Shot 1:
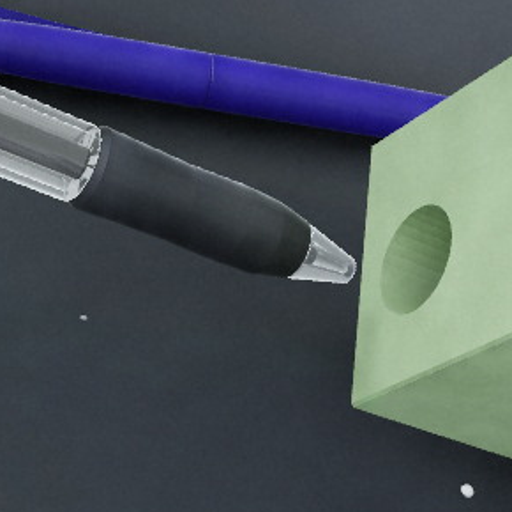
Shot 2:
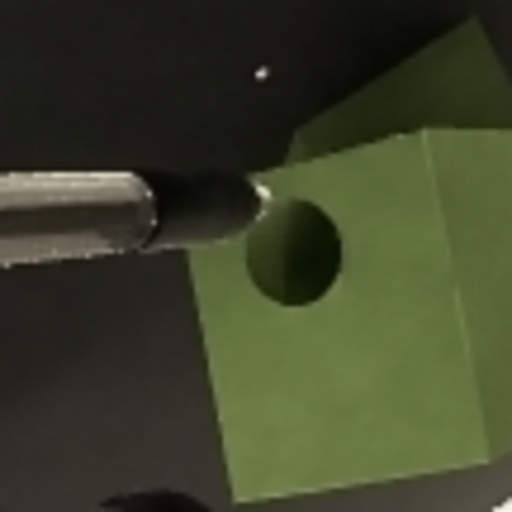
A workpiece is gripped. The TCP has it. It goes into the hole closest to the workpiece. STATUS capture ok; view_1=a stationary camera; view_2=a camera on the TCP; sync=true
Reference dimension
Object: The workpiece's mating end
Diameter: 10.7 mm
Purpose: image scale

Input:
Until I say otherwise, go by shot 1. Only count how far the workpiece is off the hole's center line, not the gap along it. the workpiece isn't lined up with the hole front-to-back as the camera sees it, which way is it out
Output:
back, away from the camera
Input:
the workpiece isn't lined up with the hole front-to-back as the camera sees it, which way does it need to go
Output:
forward, toward the camera
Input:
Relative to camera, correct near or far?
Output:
Near
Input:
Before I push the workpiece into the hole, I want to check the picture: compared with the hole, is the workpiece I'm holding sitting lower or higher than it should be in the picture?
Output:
lower
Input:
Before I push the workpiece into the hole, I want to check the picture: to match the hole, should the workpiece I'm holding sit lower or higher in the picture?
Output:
higher
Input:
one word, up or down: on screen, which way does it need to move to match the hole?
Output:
up
